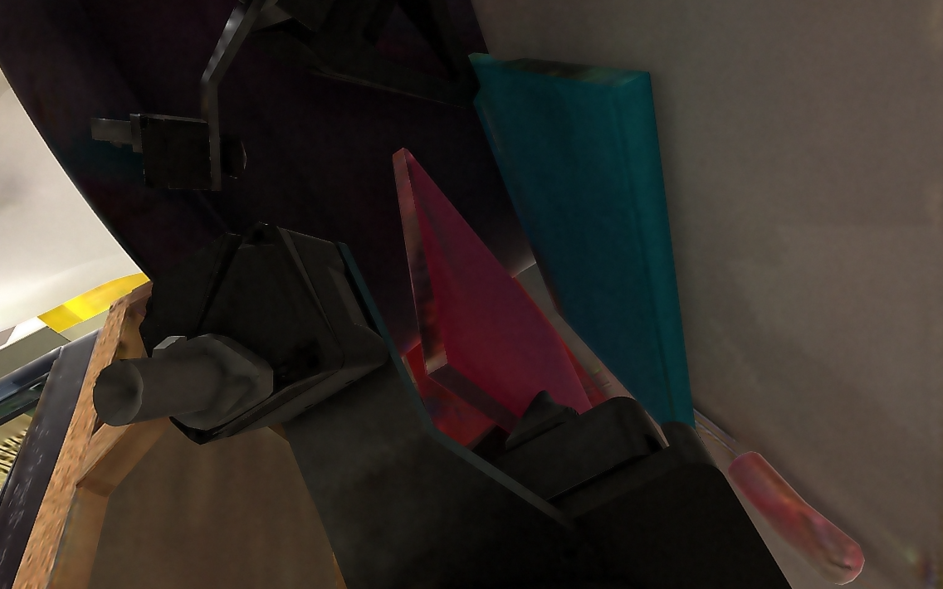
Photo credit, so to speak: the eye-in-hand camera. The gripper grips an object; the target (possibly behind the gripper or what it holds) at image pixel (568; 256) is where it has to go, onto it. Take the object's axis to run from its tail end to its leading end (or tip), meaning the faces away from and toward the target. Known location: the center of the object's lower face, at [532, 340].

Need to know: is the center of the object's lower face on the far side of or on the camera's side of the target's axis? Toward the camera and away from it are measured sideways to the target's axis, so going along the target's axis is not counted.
Far side
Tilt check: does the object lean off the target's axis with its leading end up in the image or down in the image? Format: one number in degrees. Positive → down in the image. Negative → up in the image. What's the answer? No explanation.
-1
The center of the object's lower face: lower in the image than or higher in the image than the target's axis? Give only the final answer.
Lower
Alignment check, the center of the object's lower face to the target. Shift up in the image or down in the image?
Up
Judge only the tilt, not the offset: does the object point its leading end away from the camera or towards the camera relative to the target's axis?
Towards
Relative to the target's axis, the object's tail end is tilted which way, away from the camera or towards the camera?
Away
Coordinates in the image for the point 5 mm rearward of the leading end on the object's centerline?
[524, 344]
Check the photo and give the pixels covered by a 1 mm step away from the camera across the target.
0.5
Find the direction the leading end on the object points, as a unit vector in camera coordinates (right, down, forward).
[0.85, -0.52, -0.13]
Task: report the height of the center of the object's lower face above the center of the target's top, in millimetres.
39.7
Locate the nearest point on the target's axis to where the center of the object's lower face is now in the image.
[505, 292]
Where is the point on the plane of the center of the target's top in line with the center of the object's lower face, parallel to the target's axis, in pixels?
[593, 304]
